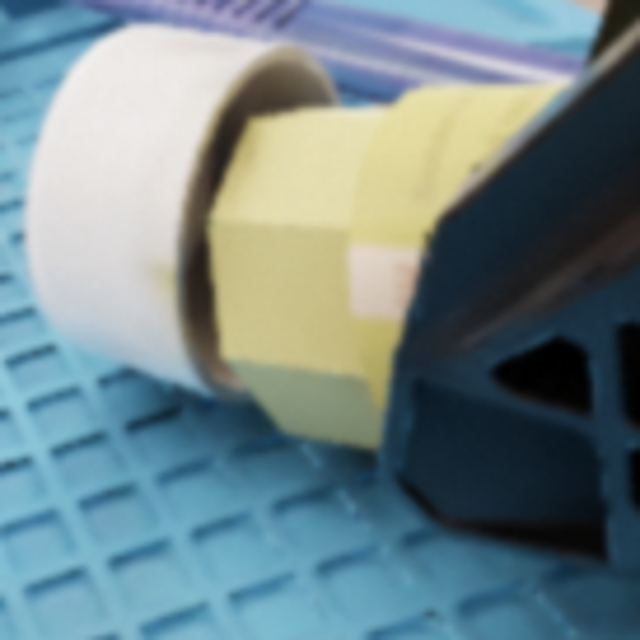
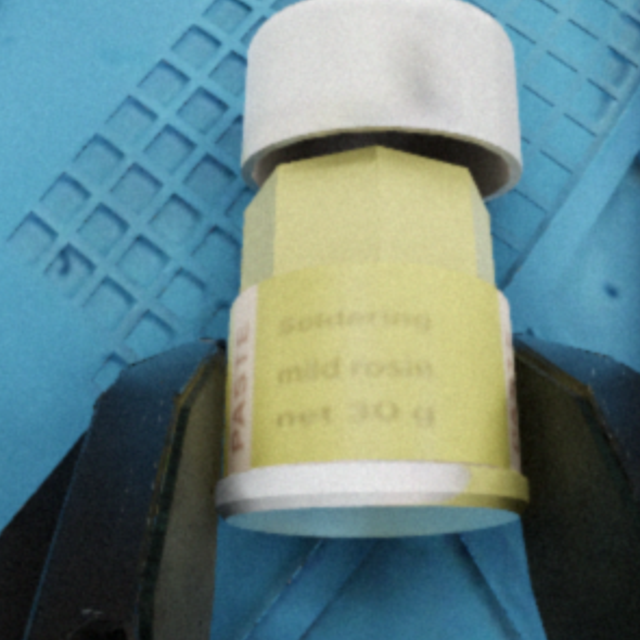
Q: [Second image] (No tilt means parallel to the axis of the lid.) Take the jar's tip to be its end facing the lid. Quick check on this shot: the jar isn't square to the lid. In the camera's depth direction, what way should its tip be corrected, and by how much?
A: Toward the camera, 12°
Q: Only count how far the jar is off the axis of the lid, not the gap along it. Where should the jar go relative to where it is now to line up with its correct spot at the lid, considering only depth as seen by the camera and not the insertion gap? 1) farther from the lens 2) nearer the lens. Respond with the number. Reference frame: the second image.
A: 2
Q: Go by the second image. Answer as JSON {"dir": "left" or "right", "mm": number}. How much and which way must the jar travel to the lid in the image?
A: {"dir": "right", "mm": 2}
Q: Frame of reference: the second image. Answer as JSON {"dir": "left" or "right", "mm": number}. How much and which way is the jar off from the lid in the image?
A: {"dir": "left", "mm": 2}
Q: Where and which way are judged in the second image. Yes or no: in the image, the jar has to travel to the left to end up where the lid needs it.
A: No
